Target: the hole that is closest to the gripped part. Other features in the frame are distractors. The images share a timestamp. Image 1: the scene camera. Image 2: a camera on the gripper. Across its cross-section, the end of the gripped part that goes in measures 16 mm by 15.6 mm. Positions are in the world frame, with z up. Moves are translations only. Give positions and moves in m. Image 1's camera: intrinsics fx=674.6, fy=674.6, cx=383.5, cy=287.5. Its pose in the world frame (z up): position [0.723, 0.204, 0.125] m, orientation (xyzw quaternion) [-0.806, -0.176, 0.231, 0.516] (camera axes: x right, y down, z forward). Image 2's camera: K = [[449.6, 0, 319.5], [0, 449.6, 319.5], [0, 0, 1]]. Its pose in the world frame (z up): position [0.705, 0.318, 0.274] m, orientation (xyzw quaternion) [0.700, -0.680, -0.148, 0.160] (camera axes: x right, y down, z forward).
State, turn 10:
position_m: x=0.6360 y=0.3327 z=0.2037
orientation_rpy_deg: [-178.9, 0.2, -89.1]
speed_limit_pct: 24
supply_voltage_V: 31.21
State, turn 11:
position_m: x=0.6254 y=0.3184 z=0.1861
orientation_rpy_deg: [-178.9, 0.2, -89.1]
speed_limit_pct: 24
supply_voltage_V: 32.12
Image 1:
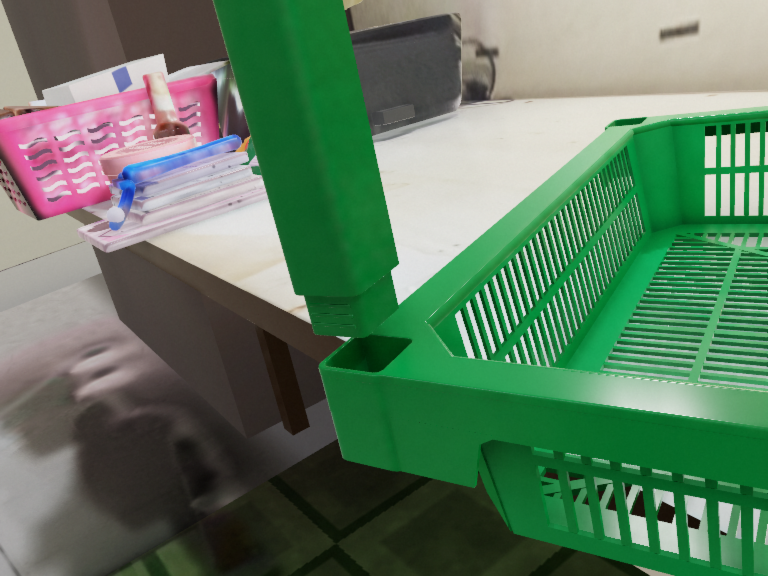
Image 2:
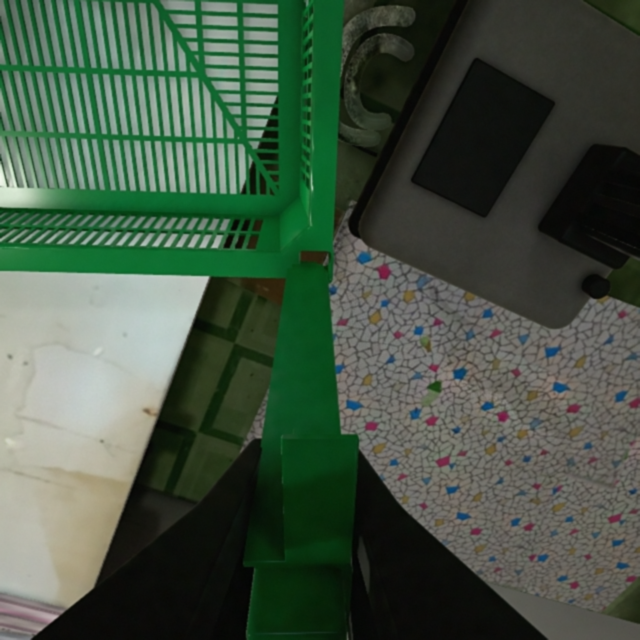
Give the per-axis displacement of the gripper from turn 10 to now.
x=-0.0106 y=-0.0143 z=-0.0176

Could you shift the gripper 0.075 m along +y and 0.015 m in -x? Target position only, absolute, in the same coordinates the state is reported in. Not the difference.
x=0.6104 y=0.3934 z=0.1861

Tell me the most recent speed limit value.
24%
